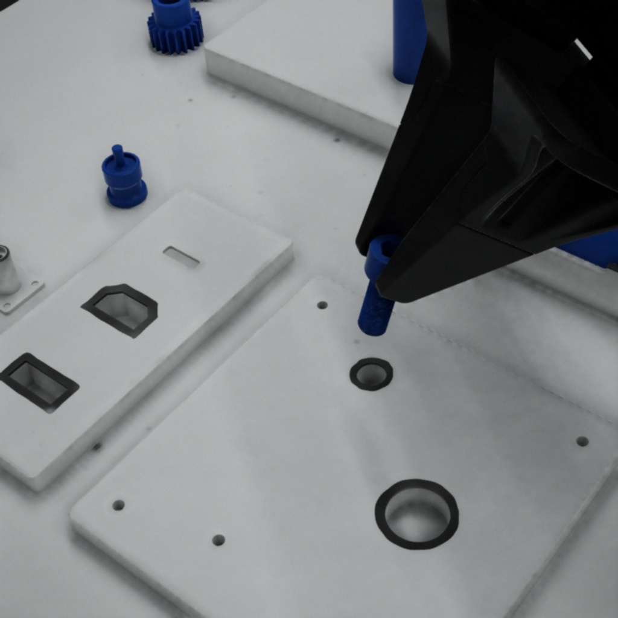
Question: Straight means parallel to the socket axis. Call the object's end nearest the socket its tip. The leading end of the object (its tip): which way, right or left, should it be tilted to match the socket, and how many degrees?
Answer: Right, 12.5°
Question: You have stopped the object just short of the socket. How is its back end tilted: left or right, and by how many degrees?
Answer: Right, 12.5°
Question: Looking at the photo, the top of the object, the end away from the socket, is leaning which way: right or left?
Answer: right
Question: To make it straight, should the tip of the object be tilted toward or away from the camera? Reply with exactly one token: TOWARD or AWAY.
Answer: AWAY
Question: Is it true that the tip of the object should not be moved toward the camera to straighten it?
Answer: Yes
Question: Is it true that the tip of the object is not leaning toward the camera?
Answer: No
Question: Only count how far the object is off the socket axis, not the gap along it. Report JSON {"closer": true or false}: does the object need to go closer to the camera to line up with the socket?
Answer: {"closer": false}
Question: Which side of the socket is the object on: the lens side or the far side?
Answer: the lens side
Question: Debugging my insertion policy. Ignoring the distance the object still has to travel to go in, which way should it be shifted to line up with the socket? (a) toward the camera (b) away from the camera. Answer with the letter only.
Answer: b
